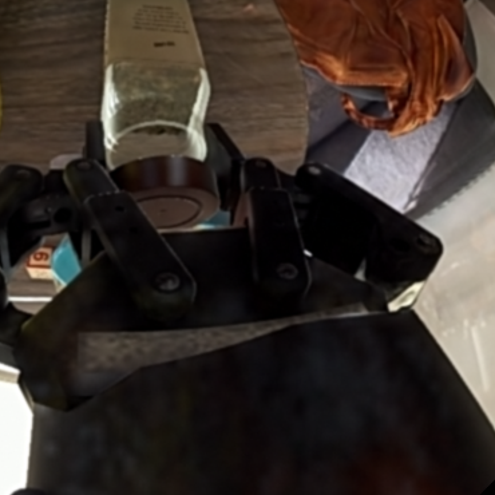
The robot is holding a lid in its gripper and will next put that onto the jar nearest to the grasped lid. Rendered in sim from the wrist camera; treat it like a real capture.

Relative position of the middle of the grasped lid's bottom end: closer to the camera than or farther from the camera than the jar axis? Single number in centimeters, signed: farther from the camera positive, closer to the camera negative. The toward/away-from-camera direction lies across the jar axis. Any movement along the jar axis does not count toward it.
1.01
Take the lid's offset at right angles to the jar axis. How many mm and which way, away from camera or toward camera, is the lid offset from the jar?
10.1 mm away from the camera.
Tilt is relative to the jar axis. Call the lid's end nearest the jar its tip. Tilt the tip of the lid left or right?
Right
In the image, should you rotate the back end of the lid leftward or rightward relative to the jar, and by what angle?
Leftward, 2°
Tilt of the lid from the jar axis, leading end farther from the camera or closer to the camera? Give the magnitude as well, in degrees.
Closer, 6°
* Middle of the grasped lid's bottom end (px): (158, 185)
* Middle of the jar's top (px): (156, 155)
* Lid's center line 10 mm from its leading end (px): (160, 208)
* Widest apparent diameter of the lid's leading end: 115 px
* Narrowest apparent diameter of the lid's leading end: 53 px
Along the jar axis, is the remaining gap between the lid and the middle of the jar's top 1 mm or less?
No
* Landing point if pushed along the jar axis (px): (157, 171)
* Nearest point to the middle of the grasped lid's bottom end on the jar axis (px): (156, 169)
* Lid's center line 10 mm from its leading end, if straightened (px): (159, 207)
